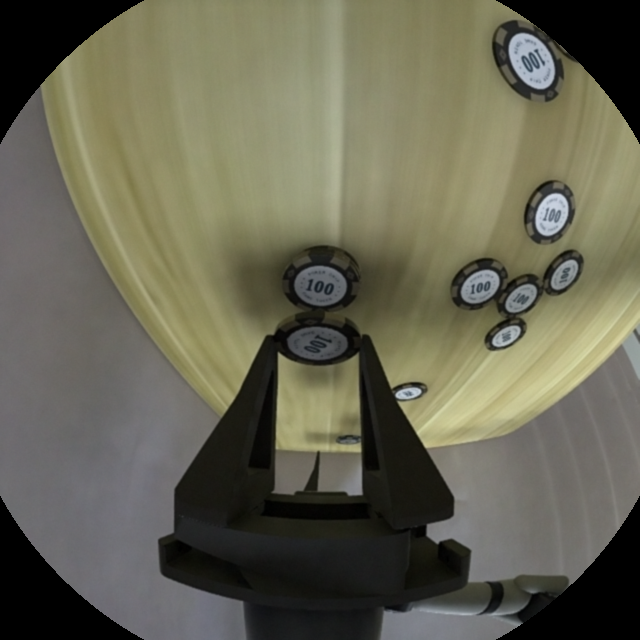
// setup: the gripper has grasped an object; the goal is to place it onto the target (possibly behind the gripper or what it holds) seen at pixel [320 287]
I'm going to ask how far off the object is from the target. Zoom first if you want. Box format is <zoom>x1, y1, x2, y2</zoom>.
<zoom>230, 230, 420, 420</zoom>
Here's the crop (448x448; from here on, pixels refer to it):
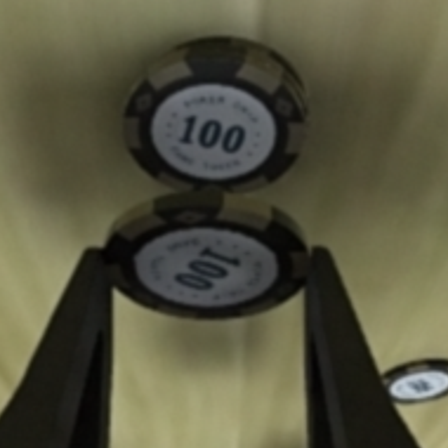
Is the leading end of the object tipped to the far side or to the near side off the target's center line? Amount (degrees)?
near side, 3°
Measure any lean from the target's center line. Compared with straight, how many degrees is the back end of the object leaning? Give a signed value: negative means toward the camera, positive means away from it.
+3°
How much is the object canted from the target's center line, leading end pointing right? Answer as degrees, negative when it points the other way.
-1
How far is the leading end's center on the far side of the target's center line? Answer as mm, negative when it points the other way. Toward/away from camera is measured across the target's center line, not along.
6.2
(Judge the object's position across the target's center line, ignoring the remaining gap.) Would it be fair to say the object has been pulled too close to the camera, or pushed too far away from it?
pushed
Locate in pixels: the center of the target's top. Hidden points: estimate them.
(213, 135)
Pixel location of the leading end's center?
(206, 257)
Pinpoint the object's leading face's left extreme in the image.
(103, 252)
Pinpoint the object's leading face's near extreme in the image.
(211, 190)
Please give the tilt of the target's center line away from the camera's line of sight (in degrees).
41°
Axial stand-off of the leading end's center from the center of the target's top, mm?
28.6 mm
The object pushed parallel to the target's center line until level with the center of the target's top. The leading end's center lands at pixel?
(213, 156)
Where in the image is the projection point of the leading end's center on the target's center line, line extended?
(206, 237)
